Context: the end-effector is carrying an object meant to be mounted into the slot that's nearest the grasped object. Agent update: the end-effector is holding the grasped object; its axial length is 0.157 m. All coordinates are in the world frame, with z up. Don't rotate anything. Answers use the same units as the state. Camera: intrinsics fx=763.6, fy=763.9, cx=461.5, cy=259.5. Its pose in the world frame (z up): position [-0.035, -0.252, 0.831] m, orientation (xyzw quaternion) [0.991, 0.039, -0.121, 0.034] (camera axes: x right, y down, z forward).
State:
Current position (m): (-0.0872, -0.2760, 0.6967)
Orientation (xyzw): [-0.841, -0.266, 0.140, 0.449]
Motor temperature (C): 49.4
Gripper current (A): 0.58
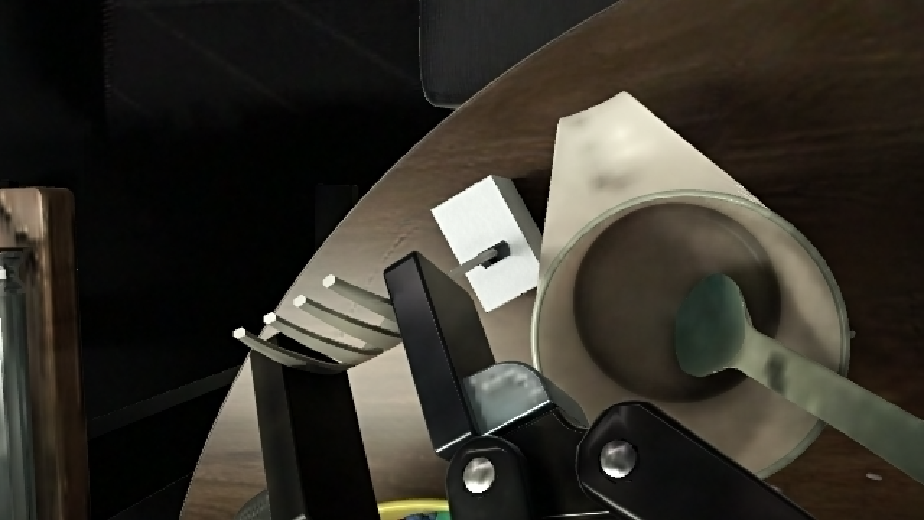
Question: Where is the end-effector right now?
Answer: (-0.0872, -0.2760, 0.6967)
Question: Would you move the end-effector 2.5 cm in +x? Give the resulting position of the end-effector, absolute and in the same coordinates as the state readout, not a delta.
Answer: (-0.0622, -0.2760, 0.6967)
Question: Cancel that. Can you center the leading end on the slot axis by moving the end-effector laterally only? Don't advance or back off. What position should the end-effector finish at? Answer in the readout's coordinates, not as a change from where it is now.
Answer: (-0.0847, -0.2749, 0.6967)
